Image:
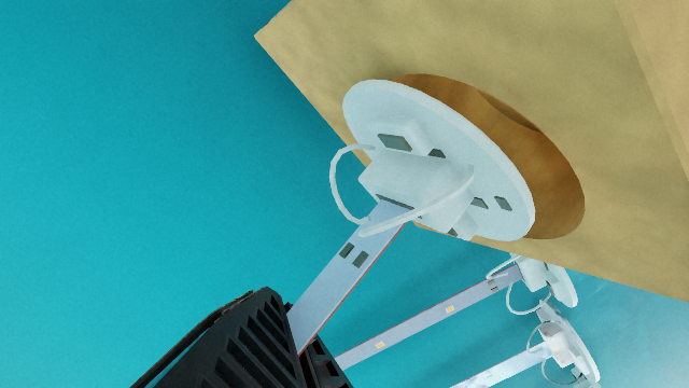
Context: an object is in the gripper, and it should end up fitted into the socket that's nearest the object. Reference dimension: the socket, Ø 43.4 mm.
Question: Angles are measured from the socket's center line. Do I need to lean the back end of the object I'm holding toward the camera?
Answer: Yes.
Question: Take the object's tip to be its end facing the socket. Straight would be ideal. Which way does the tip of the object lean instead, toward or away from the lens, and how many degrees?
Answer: Toward the lens, 3°
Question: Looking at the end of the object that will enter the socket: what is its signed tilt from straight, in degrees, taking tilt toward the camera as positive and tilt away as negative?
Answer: 3°
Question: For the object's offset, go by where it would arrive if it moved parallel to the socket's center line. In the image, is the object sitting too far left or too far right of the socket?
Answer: Left
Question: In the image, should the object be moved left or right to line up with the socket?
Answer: Right
